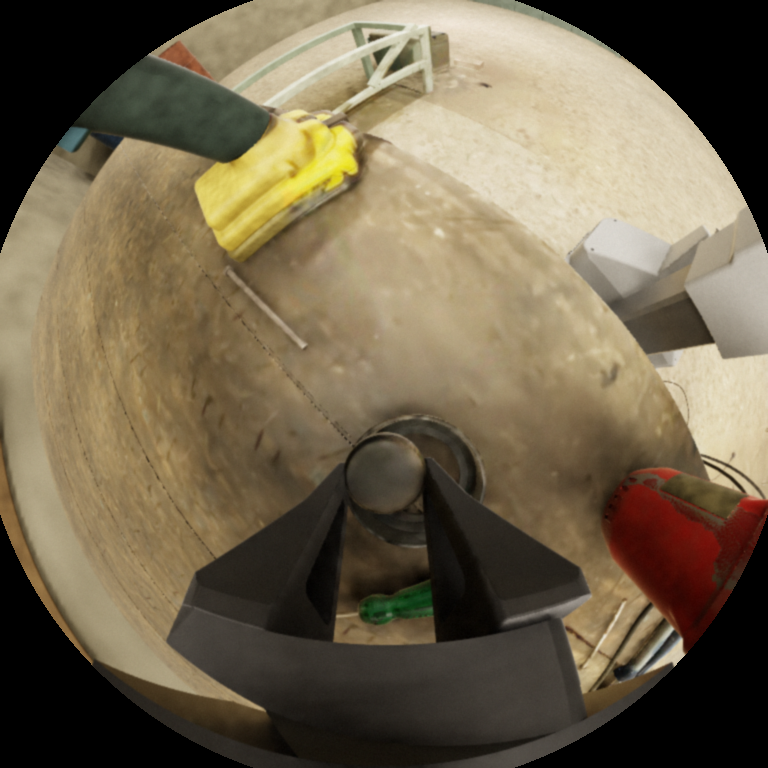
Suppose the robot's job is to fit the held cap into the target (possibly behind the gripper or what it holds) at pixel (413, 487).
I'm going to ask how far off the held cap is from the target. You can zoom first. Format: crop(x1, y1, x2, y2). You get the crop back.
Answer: crop(210, 300, 510, 600)
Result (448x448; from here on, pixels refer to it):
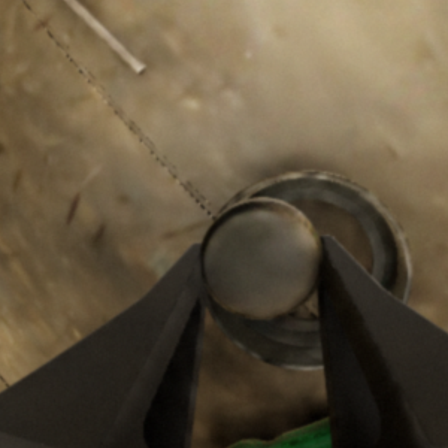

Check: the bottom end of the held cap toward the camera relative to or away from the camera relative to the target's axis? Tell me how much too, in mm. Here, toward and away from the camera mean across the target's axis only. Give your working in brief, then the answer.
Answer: Leading end at (261, 253), target at (303, 279)
Gap along the axis ≈ 4.9 mm
Pushed straight in, it lands at (264, 249)
Its miss has a component of 15.0 px toward the camera
Scale that way ≈ 3.27 px/mm
Offset = 15.0 / 3.27 = 4.6 mm
So: toward, 4.6 mm

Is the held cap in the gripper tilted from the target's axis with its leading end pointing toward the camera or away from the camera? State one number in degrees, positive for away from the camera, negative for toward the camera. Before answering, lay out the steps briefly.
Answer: If it were straight, the held cap would be seen about 19° from end-on
It's seen about 15° from end-on
Its rear end leans 19 - 15 = 4° toward the camera, so its leading end points away from the camera
So: 4

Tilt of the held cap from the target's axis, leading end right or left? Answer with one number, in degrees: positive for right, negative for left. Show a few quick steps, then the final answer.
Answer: Leading end at (261, 253)
10 mm back along its center line: (261, 264)
If it were straight, that would be at (255, 264)
The difference has a component of 6.0 px right
At about 3.98 px/mm, that's 6.0 / 3.98 = 1.5 mm
Its rear end leans asin(1.5 / 10) = 9° that way, so its leading end points left
So: -9

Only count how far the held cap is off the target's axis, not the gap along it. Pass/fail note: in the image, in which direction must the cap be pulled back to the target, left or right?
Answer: Right

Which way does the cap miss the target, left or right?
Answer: left

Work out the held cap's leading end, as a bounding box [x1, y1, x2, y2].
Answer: [204, 197, 319, 306]

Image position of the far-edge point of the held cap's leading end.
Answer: (243, 303)

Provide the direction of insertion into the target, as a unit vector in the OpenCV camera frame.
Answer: [0.17, 0.02, 0.98]

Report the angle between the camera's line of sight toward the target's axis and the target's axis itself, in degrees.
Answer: 20 deg
